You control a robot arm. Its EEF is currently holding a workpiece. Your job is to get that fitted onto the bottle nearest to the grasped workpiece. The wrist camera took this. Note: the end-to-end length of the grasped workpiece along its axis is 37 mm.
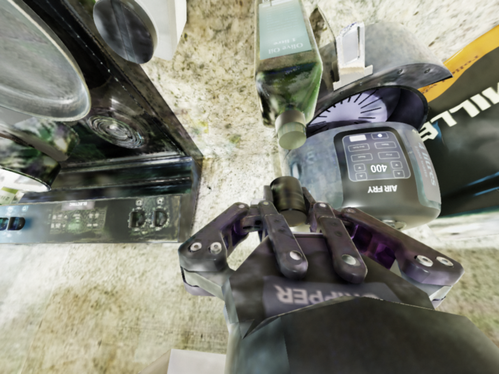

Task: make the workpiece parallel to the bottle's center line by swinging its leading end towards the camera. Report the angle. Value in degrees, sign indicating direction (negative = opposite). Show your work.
If it were straight, the workpiece would be seen about 64° from end-on
It's seen about 49° from end-on
Its back end leans 64 - 49 = 15° nearer to the camera, so its leading end points further from the camera
Answer: 15
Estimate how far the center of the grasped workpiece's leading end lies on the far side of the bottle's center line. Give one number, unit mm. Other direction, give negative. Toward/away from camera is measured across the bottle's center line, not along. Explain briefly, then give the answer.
Leading end at (285, 186), bottle at (292, 140)
Gap along the axis ≈ 43.5 mm
Pushed straight on, it lands at (281, 152)
Its miss has a component of 9.3 px further from the camera
Scale that way ≈ 0.6 px/mm
Offset = 9.3 / 0.6 = 15.5 mm
Answer: 15.5
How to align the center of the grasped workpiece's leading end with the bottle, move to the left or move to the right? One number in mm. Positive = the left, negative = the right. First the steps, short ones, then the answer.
Leading end at (285, 186), bottle at (292, 140)
Gap along the axis ≈ 43.5 mm
Pushed straight on, it lands at (281, 152)
Its miss has a component of 11.5 px to the left
Scale that way ≈ 0.96 px/mm
Offset = 11.5 / 0.96 = 12.0 mm
Answer: -12.0
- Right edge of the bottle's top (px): (306, 138)
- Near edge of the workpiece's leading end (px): (283, 176)
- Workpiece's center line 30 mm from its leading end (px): (288, 212)
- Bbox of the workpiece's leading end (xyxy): [269, 175, 300, 196]
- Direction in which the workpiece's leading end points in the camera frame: [0.05, -0.75, 0.66]
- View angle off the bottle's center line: 49°
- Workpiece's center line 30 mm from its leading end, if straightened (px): (287, 215)
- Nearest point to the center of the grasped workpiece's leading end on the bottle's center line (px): (297, 178)
